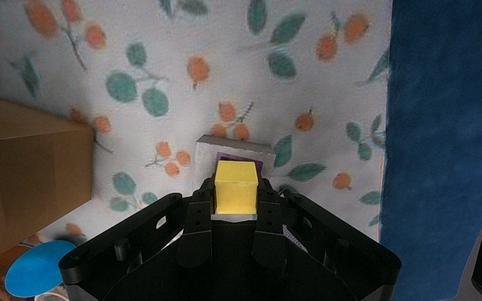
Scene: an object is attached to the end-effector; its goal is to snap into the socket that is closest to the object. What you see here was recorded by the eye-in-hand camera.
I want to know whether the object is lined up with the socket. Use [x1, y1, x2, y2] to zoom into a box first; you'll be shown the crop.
[190, 140, 290, 240]
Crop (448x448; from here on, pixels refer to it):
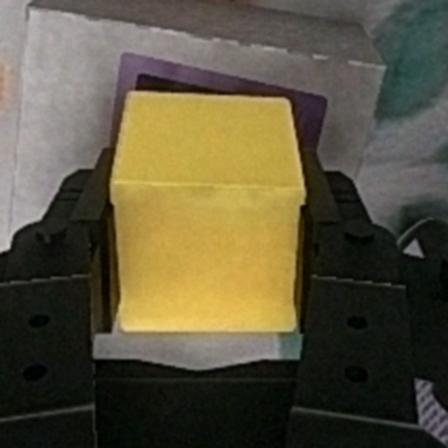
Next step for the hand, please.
Tilt the object's tail end 6° nearer to the camera, pivoting on its leading end. Roll it 10° clockwise, as seen from its tail end. Shift the object 3.8 mm further from the camera. Then guide it straight in.
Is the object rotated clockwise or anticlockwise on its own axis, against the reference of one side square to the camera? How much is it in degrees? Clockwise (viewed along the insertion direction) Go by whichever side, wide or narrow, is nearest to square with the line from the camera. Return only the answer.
Anticlockwise, 2°
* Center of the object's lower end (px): (210, 161)
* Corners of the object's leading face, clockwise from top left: (126, 89), (290, 88), (285, 226), (137, 228)
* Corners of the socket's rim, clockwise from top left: (137, 73), (309, 102), (275, 254), (115, 229)
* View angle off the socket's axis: 28°
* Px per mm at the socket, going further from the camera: 3.7
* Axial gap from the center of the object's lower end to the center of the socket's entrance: 3.9 mm
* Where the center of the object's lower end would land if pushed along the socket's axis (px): (210, 153)
